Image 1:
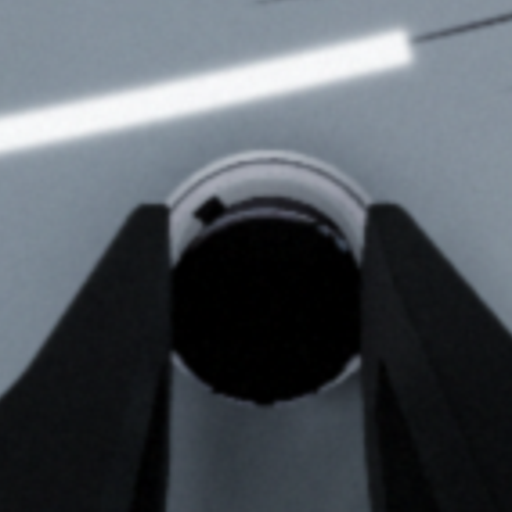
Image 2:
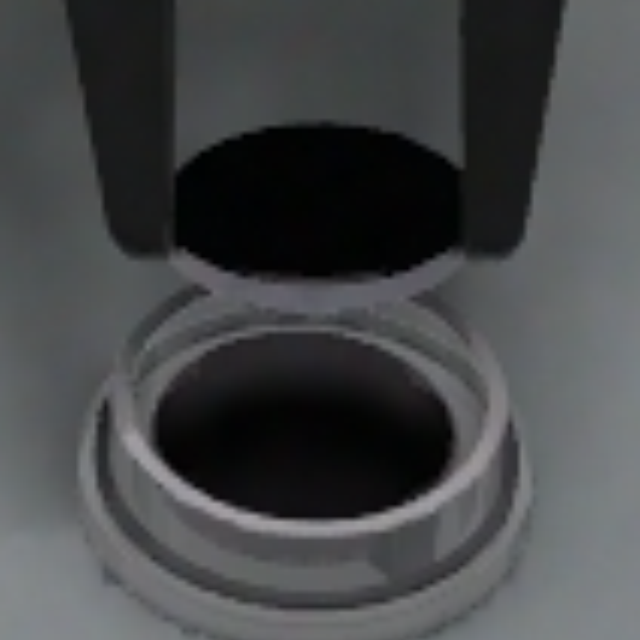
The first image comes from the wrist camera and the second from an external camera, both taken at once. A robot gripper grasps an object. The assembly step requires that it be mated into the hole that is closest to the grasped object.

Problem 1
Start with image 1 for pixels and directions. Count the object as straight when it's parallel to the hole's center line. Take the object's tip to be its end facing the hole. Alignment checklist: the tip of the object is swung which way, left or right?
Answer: left

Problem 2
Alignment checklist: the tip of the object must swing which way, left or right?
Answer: right

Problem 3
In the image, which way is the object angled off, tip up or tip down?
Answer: Tip up

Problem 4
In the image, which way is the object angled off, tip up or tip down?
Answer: Tip up

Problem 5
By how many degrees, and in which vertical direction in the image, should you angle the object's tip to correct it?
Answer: 12° down

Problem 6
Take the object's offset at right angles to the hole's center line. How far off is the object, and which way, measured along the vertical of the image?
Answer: 2.4 mm toward the bottom
